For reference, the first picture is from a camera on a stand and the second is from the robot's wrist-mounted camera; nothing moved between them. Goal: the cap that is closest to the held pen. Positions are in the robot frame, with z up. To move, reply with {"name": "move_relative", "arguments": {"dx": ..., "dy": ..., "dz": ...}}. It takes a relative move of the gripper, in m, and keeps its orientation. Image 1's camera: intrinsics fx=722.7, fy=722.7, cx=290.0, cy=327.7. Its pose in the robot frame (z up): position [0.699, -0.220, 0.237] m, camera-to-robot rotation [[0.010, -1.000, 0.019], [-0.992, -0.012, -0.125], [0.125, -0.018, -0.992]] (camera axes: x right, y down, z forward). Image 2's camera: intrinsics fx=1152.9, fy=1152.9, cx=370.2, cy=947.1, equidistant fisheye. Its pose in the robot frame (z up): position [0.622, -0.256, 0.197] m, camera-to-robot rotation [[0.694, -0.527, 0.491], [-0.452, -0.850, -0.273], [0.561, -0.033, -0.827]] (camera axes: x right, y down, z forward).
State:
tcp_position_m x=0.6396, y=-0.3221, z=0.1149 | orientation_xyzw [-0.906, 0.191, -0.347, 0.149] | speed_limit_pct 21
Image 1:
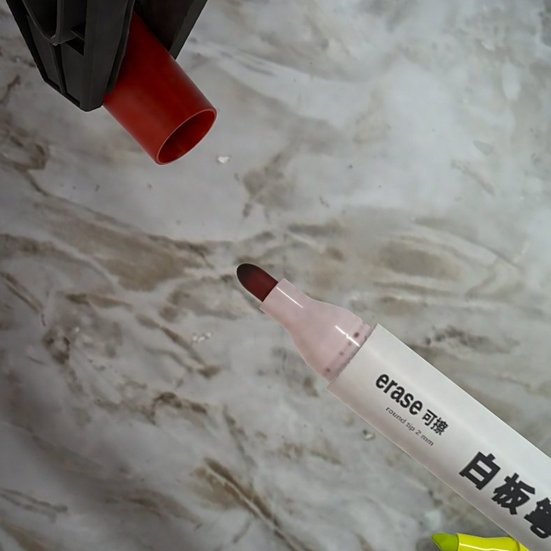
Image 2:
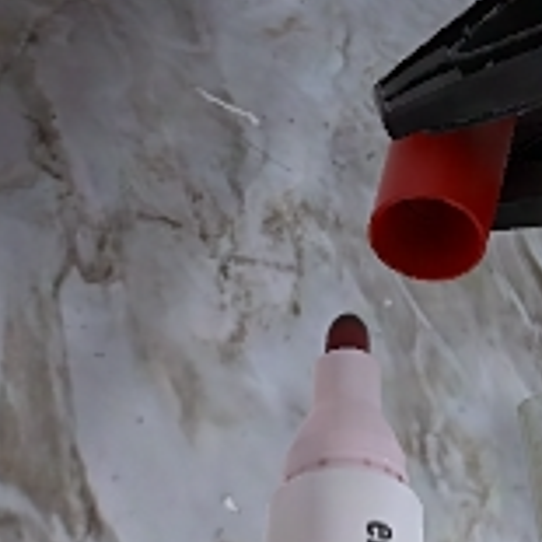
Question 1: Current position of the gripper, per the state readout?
x=0.6396, y=-0.3221, z=0.1149
